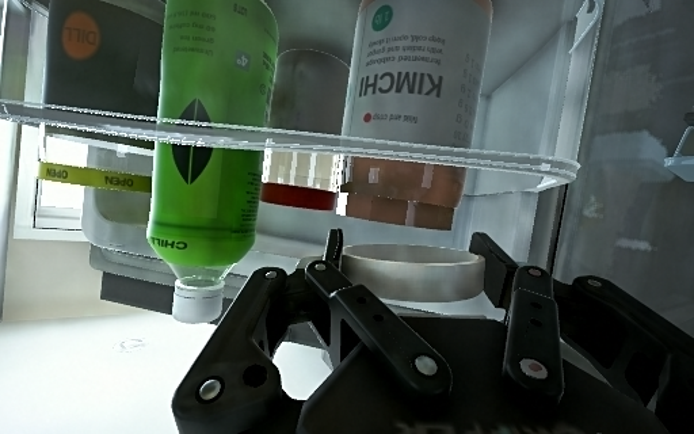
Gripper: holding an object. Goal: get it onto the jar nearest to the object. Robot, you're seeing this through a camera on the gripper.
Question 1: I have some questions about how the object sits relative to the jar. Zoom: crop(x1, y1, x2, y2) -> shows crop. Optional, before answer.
crop(270, 10, 640, 380)
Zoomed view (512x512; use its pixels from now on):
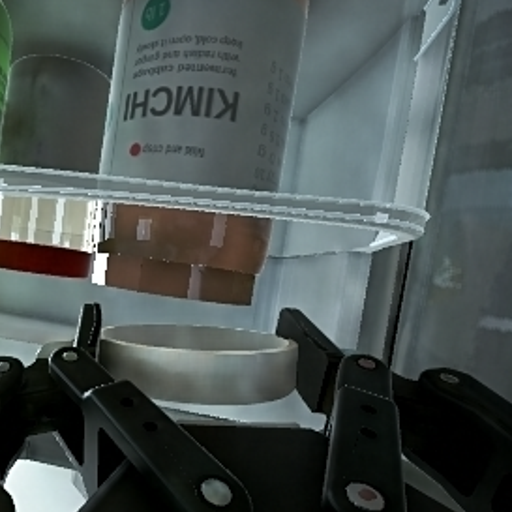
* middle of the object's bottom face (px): (190, 334)
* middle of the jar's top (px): (169, 292)
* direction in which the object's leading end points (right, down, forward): [0.03, -1.00, -0.02]
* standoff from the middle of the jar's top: 13.9 mm
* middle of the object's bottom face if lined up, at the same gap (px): (165, 324)
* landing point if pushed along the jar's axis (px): (196, 298)

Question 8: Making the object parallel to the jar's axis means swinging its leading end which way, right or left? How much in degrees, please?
right, 7°
